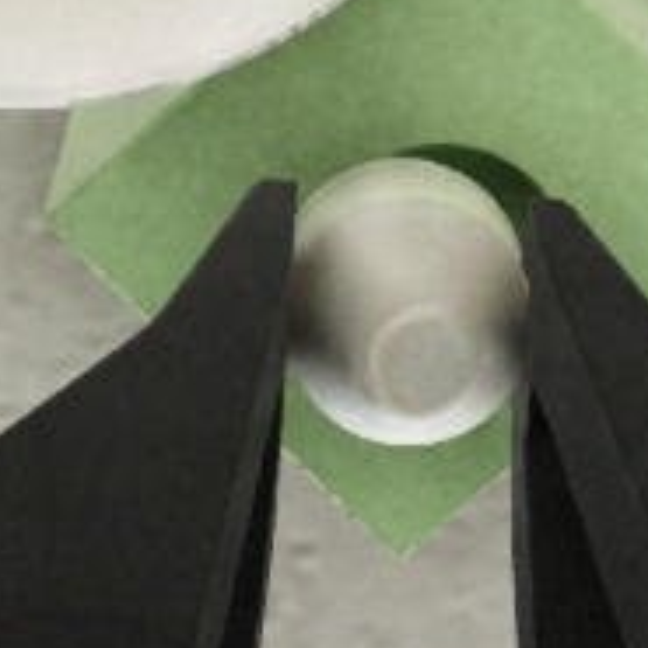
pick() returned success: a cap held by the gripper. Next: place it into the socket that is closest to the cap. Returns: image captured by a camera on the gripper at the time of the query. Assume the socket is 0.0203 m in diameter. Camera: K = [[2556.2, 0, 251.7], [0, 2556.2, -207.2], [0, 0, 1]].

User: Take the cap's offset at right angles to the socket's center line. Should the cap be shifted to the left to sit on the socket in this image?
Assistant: No
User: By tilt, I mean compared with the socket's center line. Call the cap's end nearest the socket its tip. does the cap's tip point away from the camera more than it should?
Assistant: yes
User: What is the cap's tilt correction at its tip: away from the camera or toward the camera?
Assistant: The tip needs 13° toward the camera.
